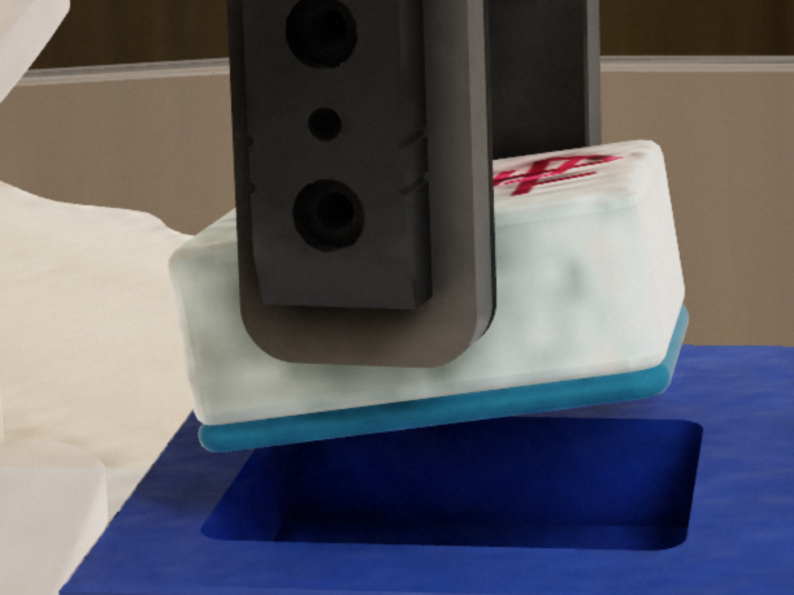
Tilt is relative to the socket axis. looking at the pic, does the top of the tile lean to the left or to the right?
left
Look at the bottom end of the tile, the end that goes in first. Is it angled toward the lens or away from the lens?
toward
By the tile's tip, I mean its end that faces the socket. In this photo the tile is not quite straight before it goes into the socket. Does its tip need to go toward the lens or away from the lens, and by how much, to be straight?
Away from the lens, 7.9°
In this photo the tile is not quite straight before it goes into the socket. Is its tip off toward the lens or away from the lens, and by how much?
Toward the lens, 7.9°
